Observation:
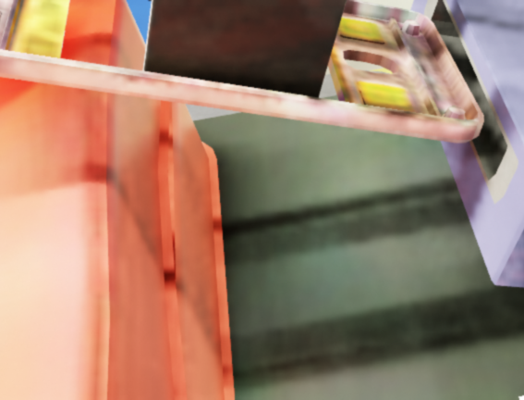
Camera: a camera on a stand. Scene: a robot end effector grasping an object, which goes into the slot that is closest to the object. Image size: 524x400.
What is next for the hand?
Turn the object 6° clockwise, as seen from its tail end. Move the object 1.9 mm towards the camera. Then push it straight in.

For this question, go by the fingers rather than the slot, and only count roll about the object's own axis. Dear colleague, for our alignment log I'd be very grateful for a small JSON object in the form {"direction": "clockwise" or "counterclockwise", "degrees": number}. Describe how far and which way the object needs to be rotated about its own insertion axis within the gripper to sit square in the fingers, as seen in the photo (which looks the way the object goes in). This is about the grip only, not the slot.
{"direction": "clockwise", "degrees": 7}

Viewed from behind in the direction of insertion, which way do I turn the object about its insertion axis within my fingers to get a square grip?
Clockwise
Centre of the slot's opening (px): [463, 81]
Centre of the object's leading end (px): [453, 74]
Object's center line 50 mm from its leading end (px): [204, 33]
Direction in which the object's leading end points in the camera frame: [0.95, 0.12, 0.28]
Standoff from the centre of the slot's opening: 1.4 mm
